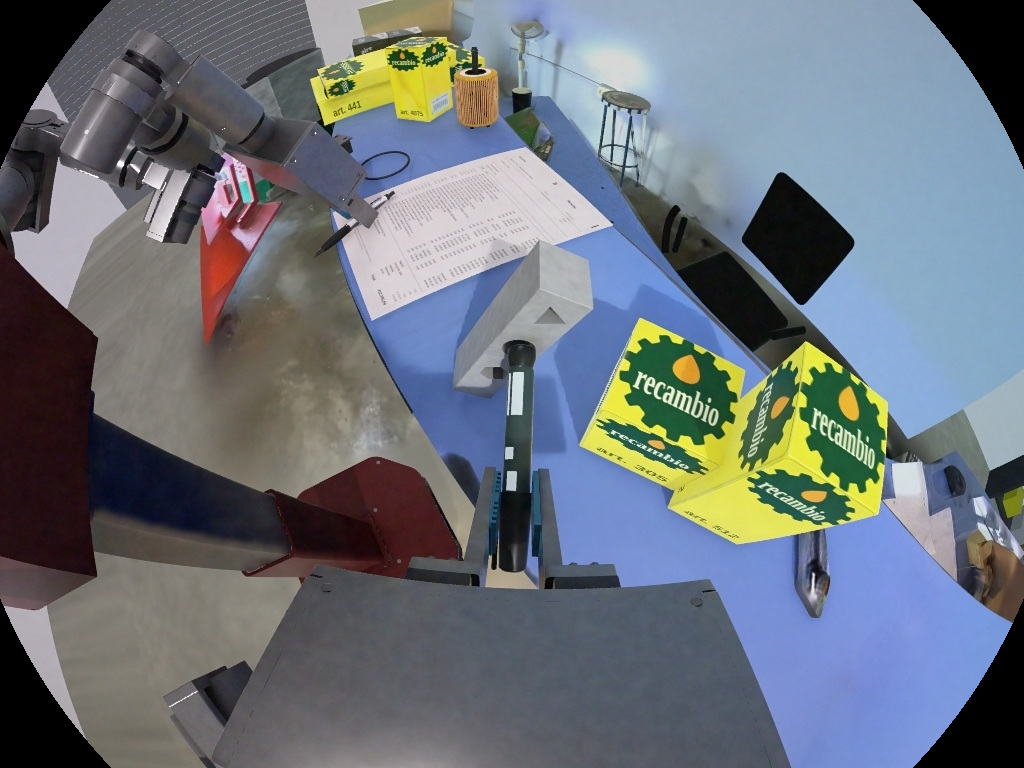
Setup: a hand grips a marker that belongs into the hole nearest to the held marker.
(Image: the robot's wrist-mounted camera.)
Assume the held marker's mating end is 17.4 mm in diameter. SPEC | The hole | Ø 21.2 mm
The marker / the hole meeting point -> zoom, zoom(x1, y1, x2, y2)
zoom(450, 290, 600, 440)
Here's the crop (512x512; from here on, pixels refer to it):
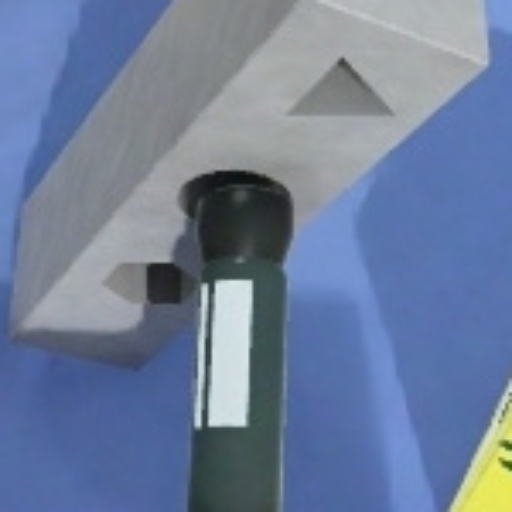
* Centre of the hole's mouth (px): (234, 201)
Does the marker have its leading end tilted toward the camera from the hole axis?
Yes
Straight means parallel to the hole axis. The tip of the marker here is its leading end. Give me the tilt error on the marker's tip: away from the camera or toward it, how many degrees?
Toward the camera, 10°
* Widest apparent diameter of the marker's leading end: 90 px
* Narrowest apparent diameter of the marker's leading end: 33 px
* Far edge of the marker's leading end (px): (245, 213)
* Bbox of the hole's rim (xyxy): [177, 170, 291, 229]
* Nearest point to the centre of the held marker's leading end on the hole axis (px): (234, 208)
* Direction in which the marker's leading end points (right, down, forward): [0.04, -0.96, 0.28]
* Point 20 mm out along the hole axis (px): (230, 298)
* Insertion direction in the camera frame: [0.04, -0.90, 0.44]
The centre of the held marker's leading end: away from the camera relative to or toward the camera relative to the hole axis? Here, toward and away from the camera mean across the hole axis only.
Toward
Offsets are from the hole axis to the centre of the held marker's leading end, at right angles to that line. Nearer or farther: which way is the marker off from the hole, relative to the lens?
Nearer
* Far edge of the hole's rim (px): (233, 230)
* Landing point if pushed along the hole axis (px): (246, 190)
